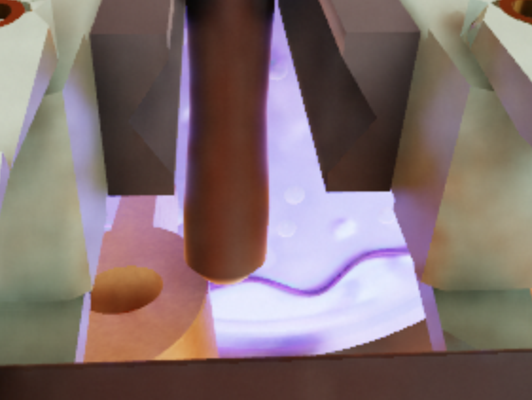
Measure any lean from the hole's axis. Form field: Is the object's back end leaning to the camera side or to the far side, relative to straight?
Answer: The back end leans 4° to the camera side.
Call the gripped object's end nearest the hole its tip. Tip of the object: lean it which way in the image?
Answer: Right
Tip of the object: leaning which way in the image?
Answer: Left
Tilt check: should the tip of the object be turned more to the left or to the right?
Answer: right
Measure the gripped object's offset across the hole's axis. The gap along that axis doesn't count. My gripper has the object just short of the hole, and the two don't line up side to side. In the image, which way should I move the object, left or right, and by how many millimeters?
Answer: Left, 24.6 mm
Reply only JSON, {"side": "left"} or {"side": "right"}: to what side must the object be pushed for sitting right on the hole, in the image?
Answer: {"side": "left"}
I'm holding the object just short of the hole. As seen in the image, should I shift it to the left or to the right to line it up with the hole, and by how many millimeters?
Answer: To the left, 24.6 mm
